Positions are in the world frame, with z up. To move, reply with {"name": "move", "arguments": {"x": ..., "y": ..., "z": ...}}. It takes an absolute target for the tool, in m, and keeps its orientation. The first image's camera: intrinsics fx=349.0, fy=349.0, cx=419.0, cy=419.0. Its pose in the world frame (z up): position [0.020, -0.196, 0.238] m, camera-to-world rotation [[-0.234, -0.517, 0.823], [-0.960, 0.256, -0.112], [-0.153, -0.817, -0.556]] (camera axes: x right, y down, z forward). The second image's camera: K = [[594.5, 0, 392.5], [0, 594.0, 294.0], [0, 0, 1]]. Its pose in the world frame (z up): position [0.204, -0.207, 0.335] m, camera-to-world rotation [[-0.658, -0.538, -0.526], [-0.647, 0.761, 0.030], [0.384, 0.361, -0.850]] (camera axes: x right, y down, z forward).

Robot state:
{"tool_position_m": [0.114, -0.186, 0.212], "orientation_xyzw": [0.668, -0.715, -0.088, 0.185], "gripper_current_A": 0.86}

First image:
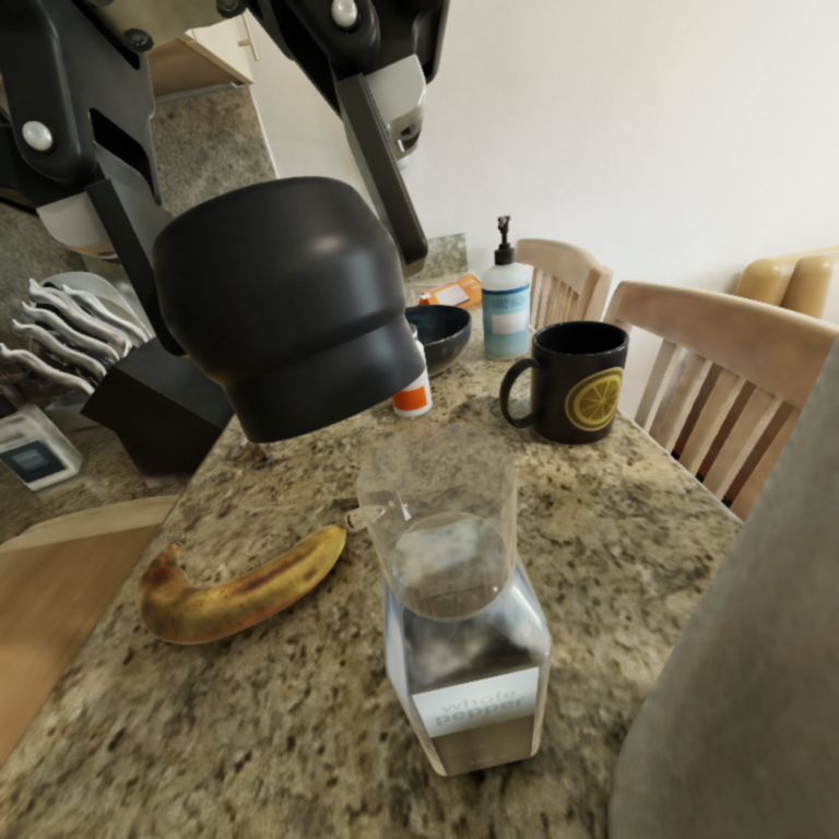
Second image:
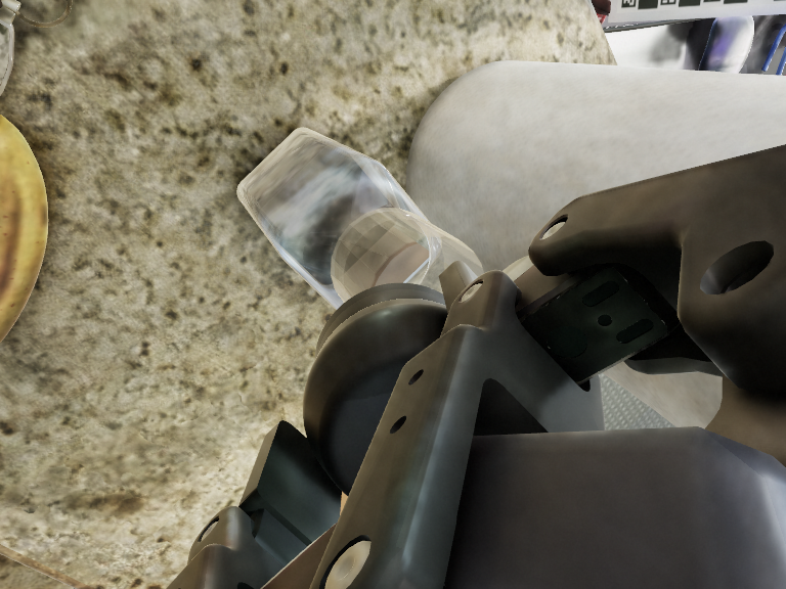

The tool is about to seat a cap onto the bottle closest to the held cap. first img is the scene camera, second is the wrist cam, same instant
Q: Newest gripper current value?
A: 0.86 A
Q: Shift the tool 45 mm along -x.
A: {"name": "move", "arguments": {"x": 0.069, "y": -0.186, "z": 0.212}}
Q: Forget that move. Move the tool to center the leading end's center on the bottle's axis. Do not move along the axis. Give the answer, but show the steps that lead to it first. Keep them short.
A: Now at [0.114, -0.186, 0.212]
Move by [-0.011, -0.019, 0.000]
x: 0.114 - 0.011 = 0.103
y: -0.186 - 0.019 = -0.205
z: 0.212 + 0.000 = 0.212
So: {"name": "move", "arguments": {"x": 0.103, "y": -0.205, "z": 0.212}}
